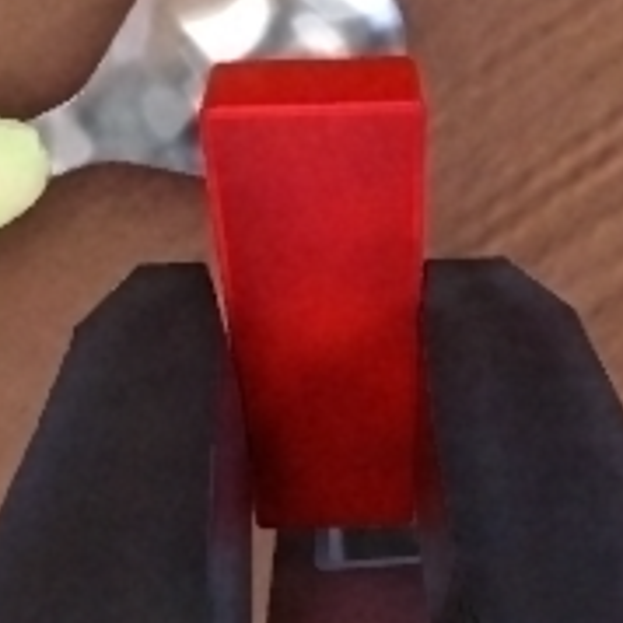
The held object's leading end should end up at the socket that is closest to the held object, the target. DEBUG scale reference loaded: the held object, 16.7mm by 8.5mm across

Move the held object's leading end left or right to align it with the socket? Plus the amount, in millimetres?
8.5 mm right

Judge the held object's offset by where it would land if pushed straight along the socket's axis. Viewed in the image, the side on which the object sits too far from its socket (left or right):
Left

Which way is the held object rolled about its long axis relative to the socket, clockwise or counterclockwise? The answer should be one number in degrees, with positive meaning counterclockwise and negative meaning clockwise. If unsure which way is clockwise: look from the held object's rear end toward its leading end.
1

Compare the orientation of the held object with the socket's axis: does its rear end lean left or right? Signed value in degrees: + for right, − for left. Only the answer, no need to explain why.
5

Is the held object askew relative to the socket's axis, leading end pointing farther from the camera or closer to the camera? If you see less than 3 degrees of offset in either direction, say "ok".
Farther

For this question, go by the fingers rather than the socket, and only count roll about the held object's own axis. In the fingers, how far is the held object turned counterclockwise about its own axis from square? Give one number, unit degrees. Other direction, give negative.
-1

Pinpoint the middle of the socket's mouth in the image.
(416, 516)

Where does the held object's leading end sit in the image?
(335, 497)

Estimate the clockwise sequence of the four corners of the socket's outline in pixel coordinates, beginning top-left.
(331, 487), (497, 474), (512, 548), (328, 562)

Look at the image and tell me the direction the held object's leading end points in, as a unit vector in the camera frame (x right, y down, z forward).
[0.02, 0.80, 0.60]

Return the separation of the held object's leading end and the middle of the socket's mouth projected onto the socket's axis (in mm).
3.7

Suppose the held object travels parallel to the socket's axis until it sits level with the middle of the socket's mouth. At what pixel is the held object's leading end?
(339, 522)
